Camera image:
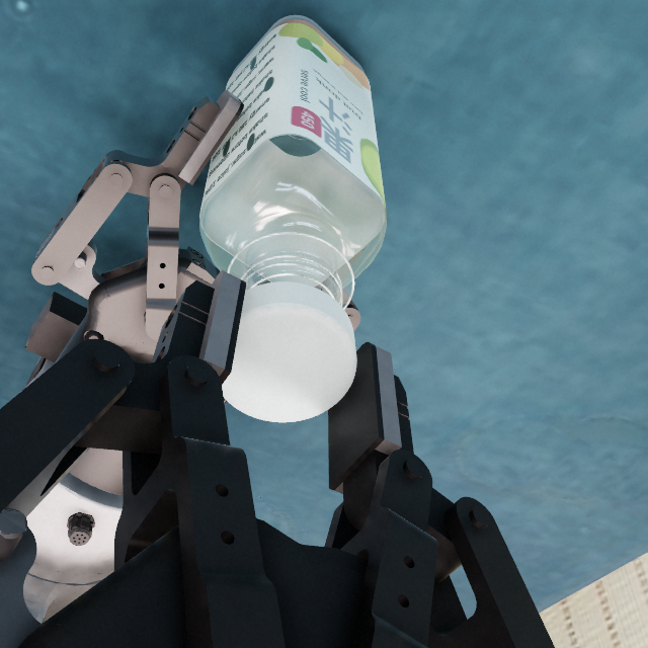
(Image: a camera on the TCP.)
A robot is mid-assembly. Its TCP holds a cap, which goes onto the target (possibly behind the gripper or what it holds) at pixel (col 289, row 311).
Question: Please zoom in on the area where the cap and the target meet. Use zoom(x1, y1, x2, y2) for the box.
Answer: zoom(70, 40, 450, 420)
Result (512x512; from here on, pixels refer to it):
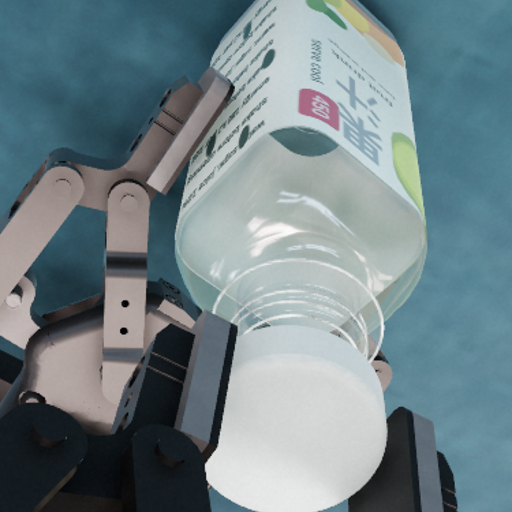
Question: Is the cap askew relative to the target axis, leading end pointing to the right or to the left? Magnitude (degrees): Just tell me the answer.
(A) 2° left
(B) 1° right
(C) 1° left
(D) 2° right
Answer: A
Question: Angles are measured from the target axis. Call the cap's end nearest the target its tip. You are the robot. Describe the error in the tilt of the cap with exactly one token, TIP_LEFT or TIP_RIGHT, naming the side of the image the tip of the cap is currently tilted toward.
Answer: TIP_LEFT
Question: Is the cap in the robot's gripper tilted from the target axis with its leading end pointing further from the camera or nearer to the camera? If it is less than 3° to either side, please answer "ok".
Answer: Further
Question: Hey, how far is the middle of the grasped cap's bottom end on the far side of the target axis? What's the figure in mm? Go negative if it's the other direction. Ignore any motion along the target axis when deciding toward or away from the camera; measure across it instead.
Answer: -20.1
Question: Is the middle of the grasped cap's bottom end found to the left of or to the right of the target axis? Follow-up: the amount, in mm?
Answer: 1.2 mm left
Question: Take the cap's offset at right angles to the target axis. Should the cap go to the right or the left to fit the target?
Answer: It should go to the right.
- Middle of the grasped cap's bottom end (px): [288, 407]
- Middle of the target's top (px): [295, 366]
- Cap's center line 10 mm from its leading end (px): [288, 436]
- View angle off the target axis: 41°
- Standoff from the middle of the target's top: 35.9 mm
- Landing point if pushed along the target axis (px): [293, 300]
